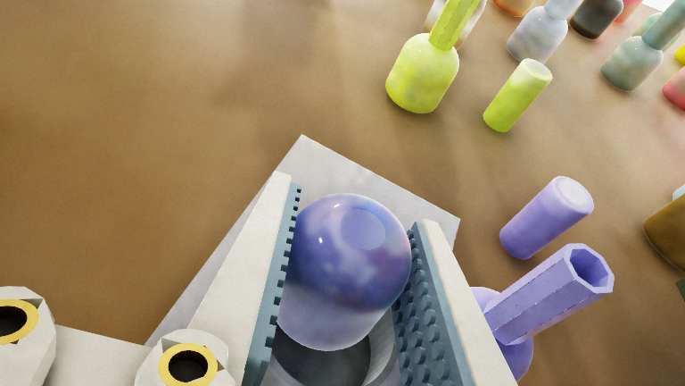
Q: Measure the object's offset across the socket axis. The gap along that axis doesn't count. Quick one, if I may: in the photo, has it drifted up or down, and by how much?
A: Up, 5.4 mm
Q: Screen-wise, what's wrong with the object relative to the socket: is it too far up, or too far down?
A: It's too far up on the screen.
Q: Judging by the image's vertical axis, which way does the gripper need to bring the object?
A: Down
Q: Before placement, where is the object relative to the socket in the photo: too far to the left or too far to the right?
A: It's too far to the left.
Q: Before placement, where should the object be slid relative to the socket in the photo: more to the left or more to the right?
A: It should be slid more to the right.
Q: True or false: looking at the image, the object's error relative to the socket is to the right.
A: False
